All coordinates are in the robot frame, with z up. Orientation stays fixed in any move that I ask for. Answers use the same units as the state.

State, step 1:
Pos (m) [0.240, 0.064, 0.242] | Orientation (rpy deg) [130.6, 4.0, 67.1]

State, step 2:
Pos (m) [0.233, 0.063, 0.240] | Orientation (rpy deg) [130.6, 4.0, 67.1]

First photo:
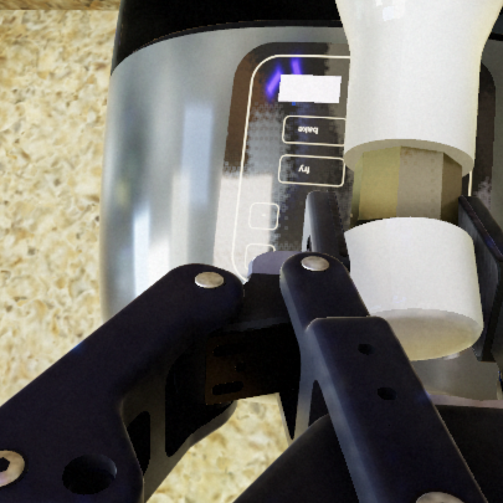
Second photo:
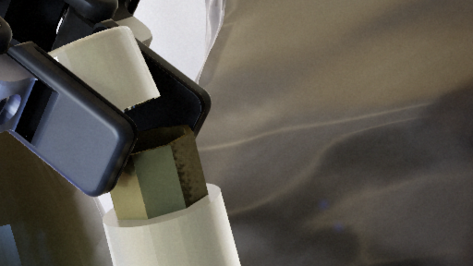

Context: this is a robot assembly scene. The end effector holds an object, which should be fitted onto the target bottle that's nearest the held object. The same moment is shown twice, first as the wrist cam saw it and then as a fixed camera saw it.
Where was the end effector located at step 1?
[0.240, 0.064, 0.242]

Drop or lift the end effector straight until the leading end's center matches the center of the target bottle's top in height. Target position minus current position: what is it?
[0.000, 0.000, -0.007]
